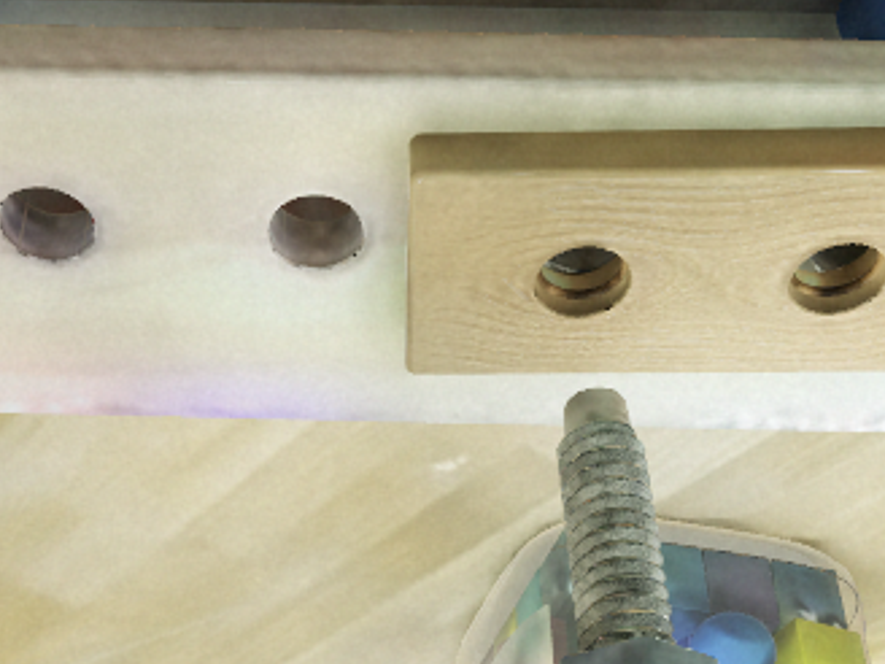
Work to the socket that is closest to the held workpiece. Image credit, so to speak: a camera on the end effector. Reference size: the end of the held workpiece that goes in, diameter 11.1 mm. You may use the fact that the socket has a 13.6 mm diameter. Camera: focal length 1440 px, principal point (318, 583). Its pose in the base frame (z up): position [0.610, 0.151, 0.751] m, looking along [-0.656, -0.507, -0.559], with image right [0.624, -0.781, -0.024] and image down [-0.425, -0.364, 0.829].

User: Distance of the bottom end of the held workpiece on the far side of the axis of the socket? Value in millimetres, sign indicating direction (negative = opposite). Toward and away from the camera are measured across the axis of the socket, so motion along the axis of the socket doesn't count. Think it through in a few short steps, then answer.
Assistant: Leading end at (594, 405), socket at (582, 283)
Gap along the axis ≈ 25.0 mm
Pushed straight in, it lands at (579, 272)
Its miss has a component of 11.4 px nearer to the camera
Scale that way ≈ 5.05 px/mm
Offset = 11.4 / 5.05 = 2.3 mm
So: -2.3
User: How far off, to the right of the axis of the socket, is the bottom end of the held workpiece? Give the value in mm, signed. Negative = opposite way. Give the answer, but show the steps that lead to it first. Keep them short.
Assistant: Leading end at (594, 405), socket at (582, 283)
Gap along the axis ≈ 25.0 mm
Pushed straight in, it lands at (579, 272)
Its miss has a component of 1.6 px to the left
Scale that way ≈ 7.11 px/mm
Offset = 1.6 / 7.11 = 0.2 mm
So: -0.2
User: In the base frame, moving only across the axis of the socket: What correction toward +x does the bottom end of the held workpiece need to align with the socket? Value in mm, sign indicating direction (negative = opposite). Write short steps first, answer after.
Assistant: Move to the right ≈ 0.2 mm, along [0.78, -0.62, 0.00]
Move further from the camera ≈ 2.3 mm, along [-0.62, -0.78, 0.00]
x: 0.2 × 0.78 + 2.3 × -0.62 = -1.3 mm
So: -1.3
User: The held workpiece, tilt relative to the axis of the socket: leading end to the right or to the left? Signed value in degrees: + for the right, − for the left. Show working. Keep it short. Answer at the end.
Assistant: Leading end at (594, 405)
30 mm back along its center line: (619, 594)
If it were straight, that would be at (614, 592)
The difference has a component of 4.0 px to the right
At about 8.39 px/mm, that's 4.0 / 8.39 = 0.5 mm
Its back end leans asin(0.5 / 30) = 1° that way, so its leading end points to the left
So: -1
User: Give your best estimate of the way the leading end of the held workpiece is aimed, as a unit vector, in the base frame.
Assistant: [0.00, 0.02, -1.00]
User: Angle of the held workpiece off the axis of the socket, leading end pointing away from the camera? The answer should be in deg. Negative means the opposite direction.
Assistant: -1
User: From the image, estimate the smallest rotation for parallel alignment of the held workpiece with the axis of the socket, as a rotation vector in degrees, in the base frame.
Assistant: [-1, 0, 0]
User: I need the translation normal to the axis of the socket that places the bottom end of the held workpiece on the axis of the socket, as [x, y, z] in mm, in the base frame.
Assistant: [-1.2, -1.9, 0.0]
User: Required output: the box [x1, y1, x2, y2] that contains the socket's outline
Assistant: [535, 247, 630, 316]
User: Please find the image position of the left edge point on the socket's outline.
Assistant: (534, 290)
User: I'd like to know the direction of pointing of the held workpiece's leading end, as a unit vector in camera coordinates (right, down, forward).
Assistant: [0.00, -0.84, 0.55]
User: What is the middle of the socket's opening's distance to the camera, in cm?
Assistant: 21.5 cm
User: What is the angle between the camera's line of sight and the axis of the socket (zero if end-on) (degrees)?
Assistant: 45 deg
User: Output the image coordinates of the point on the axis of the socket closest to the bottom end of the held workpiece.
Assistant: (597, 415)
